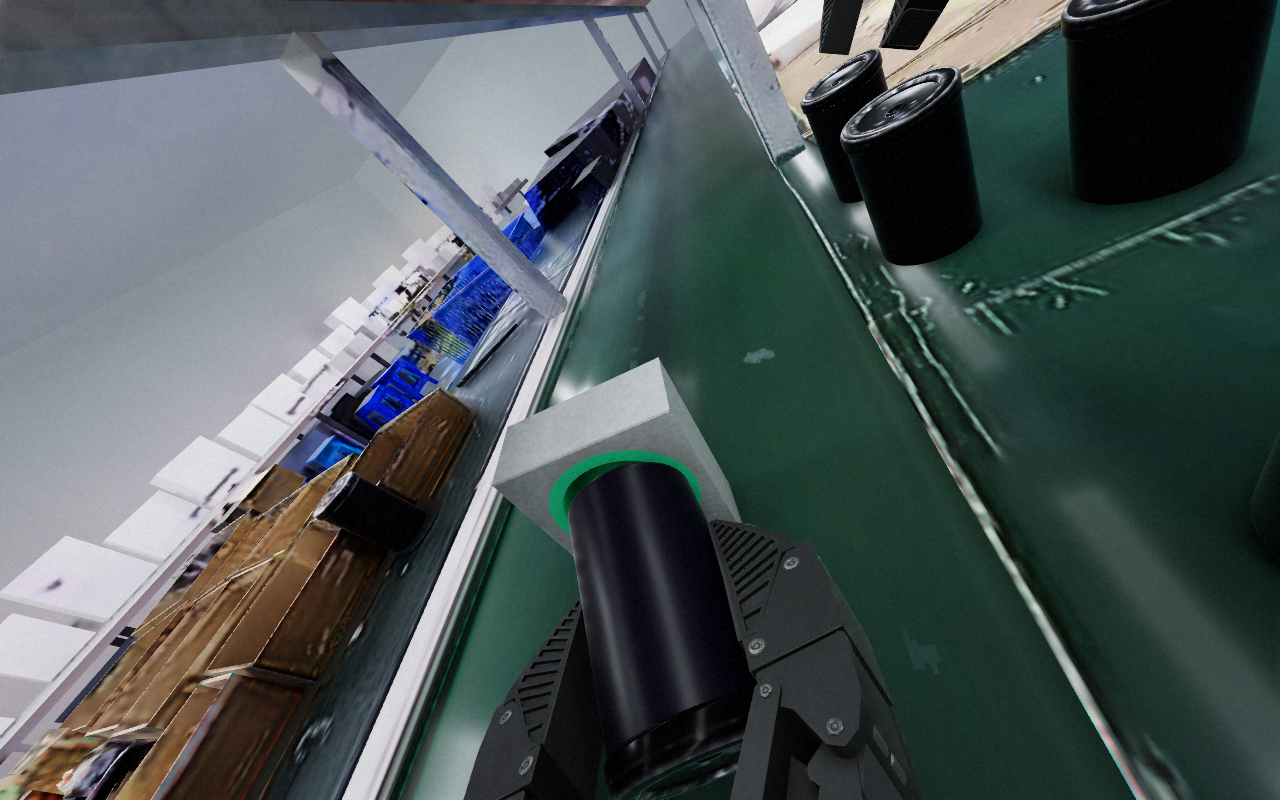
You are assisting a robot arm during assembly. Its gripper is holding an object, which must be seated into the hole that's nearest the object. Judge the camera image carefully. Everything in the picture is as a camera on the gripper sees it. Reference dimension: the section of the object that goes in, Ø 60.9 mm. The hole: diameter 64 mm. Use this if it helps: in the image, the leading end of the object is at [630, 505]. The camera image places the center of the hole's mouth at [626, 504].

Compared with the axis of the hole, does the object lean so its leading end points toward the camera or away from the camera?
Toward
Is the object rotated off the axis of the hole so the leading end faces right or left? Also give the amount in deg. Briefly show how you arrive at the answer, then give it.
Leading end at [630, 505]
50 mm back along its center line: [662, 607]
If it were straight, that would be at [638, 610]
The difference has a component of 24.9 px right
At about 2.56 px/mm, that's 24.9 / 2.56 = 9.7 mm
Its back end leans asin(9.7 / 50) = 11° that way, so its leading end points left
So: 11° left
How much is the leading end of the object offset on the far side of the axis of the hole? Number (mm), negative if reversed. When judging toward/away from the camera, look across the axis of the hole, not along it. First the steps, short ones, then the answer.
Leading end at [630, 505], hole at [626, 504]
Gap along the axis ≈ 7.5 mm
Pushed straight in, it lands at [629, 493]
Its miss has a component of 10.7 px toward the camera
Scale that way ≈ 1.26 px/mm
Offset = 10.7 / 1.26 = 8.5 mm
So: -8.5
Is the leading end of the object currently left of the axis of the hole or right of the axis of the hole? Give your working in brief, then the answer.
Leading end at [630, 505], hole at [626, 504]
Gap along the axis ≈ 7.5 mm
Pushed straight in, it lands at [629, 493]
Its miss has a component of 4.4 px right
Scale that way ≈ 1.97 px/mm
Offset = 4.4 / 1.97 = 2.2 mm
So: Right
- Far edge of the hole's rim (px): [628, 540]
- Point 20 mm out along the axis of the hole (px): [628, 538]
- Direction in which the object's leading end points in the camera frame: [-0.27, -0.61, 0.75]
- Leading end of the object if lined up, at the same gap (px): [626, 516]
